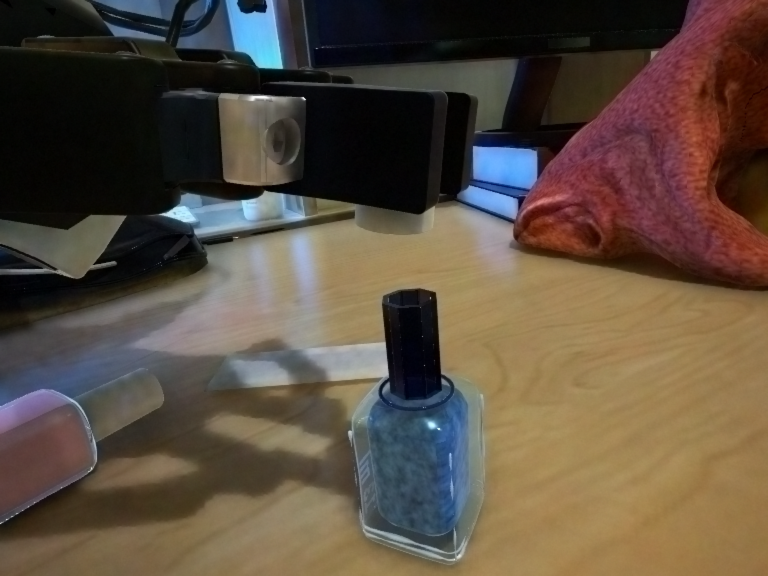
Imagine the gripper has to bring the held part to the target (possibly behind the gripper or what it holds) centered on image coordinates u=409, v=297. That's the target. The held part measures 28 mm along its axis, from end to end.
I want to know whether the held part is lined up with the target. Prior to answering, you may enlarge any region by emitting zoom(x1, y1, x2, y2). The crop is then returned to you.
zoom(310, 170, 470, 330)
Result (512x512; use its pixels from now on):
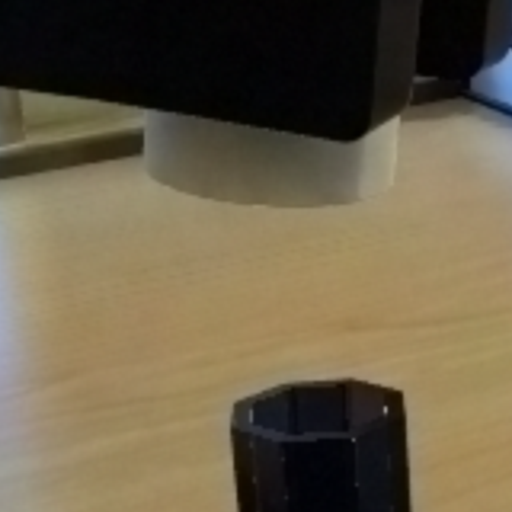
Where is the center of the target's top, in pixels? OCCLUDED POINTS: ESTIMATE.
[318, 408]
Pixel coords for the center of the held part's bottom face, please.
[268, 173]
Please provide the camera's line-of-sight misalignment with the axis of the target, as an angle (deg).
70°
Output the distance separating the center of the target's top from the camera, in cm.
11.5 cm
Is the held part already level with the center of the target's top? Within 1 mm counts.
No
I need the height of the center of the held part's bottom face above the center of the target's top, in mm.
17.4 mm
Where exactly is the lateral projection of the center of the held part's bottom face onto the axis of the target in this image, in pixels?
[300, 174]
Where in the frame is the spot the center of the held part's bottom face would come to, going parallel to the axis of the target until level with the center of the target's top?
[287, 404]
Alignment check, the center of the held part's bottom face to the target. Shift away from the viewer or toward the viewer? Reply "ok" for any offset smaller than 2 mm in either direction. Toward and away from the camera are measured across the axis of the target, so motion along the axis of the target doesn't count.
ok
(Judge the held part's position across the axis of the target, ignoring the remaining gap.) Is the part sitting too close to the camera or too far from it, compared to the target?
Too far
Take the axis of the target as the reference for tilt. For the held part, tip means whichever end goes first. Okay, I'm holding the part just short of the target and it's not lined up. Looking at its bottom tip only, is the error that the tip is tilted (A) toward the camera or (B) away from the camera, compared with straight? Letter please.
B
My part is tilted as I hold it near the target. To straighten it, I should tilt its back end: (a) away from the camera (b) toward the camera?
a
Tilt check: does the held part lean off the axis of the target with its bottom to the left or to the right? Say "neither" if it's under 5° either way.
Left
